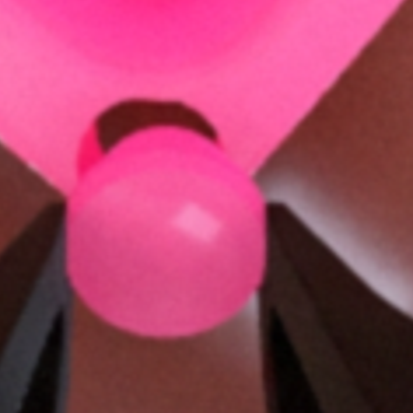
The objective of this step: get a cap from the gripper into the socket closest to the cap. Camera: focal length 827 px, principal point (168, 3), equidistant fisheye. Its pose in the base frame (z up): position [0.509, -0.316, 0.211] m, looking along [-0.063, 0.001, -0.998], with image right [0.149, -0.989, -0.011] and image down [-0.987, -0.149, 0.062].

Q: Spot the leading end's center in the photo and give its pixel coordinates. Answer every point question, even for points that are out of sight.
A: (165, 191)
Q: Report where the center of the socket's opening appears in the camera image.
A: (151, 168)
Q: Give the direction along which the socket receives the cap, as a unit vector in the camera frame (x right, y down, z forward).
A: [0.01, -0.06, 1.00]
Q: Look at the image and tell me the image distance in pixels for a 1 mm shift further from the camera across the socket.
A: 6.0
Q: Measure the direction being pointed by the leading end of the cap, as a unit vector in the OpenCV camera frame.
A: [-0.01, -0.25, 0.97]
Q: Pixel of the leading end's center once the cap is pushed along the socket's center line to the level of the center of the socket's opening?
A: (165, 185)
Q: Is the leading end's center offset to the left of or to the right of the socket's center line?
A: Right
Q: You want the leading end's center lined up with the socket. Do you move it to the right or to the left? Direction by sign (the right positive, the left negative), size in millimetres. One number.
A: -2.5
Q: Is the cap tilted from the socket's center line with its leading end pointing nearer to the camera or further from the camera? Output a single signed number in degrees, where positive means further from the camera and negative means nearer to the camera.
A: -11
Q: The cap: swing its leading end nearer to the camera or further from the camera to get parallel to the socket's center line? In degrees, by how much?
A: Further, 11°
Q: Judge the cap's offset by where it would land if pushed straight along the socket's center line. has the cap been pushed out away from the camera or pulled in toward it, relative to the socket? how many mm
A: pushed out away from the camera, 2.7 mm
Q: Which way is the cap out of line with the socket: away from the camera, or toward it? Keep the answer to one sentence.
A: It is out of line away from the camera.
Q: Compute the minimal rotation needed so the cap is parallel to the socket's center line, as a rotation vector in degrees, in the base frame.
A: [-3, 11, 0]
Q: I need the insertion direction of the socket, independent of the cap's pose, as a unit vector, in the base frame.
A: [0.00, 0.00, -1.00]
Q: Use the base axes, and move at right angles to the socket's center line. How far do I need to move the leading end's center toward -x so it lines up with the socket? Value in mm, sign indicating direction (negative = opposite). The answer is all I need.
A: -2.5
